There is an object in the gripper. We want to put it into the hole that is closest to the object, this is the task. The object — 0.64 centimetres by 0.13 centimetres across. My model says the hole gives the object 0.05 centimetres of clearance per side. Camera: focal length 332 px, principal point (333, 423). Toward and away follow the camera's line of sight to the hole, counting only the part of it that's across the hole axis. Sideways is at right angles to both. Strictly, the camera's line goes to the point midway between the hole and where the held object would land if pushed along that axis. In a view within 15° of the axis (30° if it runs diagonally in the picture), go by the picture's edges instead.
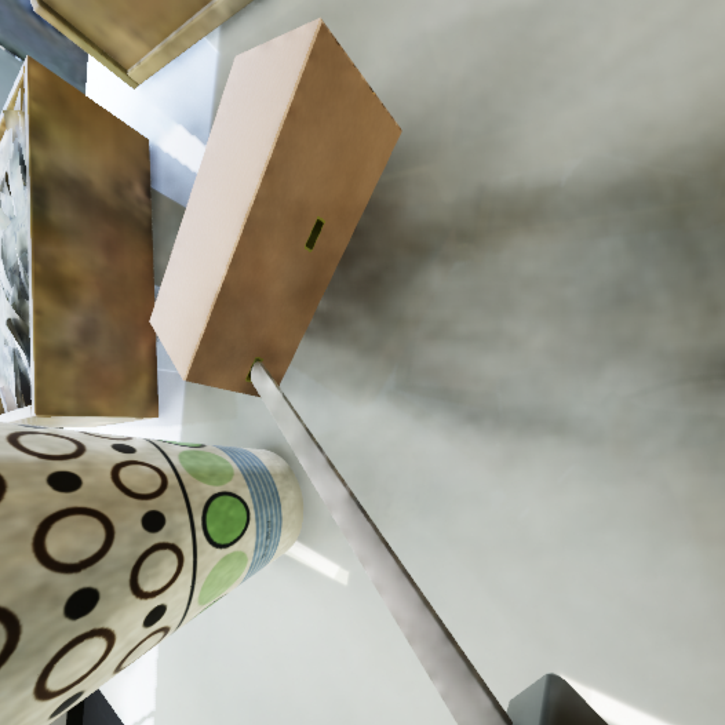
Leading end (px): (254, 367)
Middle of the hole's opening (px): (254, 369)
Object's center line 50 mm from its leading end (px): (336, 495)
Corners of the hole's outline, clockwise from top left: (255, 358), (262, 360), (252, 381), (246, 379)
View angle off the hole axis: 35°
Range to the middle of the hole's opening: 10.7 cm
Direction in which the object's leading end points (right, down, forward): [-0.47, -0.59, 0.66]
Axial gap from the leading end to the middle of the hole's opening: 6.3 mm
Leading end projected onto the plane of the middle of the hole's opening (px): (245, 358)
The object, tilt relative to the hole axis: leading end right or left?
Right
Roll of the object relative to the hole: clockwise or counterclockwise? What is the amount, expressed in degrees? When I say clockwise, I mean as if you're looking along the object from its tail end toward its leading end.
Counterclockwise, 5°
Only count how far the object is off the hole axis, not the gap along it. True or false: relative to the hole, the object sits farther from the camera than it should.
False
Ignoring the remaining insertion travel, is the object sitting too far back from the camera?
No.
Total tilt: 6°
